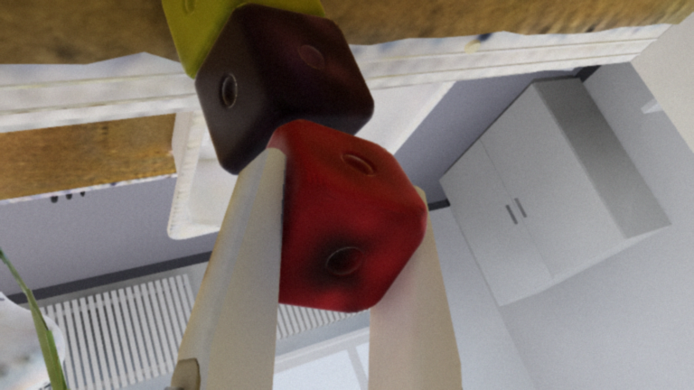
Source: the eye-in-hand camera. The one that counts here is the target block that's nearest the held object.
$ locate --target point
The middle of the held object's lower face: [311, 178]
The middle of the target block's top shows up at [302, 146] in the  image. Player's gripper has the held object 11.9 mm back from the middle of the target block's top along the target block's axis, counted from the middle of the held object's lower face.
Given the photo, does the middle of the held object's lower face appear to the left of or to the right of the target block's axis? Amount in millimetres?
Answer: Left, 0.6 mm
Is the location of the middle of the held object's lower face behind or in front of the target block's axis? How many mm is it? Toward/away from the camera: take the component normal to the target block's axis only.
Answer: In front, 4.0 mm
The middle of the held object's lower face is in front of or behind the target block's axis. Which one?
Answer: In front
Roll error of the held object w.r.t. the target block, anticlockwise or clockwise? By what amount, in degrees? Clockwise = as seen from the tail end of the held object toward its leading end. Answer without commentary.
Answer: Clockwise, 2°
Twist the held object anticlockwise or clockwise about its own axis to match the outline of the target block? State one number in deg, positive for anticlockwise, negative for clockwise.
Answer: 2
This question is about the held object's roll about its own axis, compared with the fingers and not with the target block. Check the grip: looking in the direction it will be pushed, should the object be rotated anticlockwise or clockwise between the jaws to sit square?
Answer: It should be rotated anticlockwise between the jaws.
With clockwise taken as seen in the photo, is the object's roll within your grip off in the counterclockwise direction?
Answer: No
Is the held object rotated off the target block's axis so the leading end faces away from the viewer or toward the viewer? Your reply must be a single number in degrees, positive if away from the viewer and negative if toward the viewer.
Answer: 28
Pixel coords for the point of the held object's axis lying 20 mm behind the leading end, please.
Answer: [331, 226]
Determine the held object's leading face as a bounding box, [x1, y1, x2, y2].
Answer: [232, 109, 390, 234]
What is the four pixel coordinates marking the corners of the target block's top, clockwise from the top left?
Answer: [279, 106], [380, 114], [318, 176], [224, 178]
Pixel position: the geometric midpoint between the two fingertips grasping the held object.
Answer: [335, 178]
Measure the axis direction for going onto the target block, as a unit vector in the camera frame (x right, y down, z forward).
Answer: [-0.35, -0.87, 0.35]
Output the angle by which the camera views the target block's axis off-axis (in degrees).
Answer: 63°
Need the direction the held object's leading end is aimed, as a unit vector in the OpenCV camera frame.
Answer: [-0.28, -0.59, 0.75]
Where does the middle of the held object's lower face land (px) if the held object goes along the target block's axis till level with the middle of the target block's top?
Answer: [297, 141]
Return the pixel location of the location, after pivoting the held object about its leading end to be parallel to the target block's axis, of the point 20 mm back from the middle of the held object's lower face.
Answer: [337, 245]
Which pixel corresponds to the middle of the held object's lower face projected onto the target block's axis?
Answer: [316, 183]
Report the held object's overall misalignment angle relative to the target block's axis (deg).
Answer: 28°
